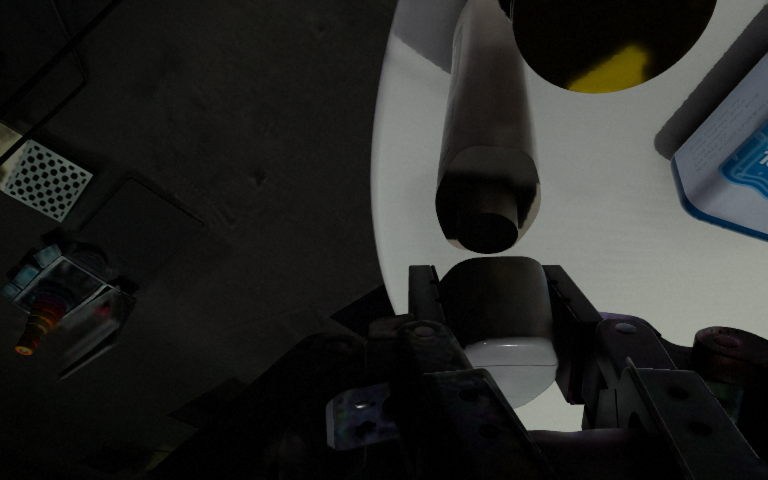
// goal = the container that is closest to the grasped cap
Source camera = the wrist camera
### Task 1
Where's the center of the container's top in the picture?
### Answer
(487, 234)
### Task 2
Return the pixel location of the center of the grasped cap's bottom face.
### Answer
(487, 301)
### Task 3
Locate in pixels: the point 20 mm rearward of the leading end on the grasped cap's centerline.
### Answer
(497, 370)
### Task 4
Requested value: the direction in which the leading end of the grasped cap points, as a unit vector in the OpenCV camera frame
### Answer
[-0.03, -0.82, 0.57]
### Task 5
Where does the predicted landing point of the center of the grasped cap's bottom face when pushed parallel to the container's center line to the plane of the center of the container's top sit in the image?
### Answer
(487, 240)
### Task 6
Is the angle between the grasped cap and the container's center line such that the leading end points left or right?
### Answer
Left
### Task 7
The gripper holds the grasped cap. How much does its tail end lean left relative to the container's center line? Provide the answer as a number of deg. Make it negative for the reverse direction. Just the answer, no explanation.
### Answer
-7.9
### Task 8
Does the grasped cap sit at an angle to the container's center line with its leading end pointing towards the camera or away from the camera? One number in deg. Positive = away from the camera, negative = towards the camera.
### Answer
-7.4
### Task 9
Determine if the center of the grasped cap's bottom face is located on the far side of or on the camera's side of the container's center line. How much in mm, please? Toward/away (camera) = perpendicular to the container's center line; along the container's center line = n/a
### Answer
Far side, 3 mm
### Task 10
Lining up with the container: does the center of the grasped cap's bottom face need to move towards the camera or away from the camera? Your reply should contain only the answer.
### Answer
Towards
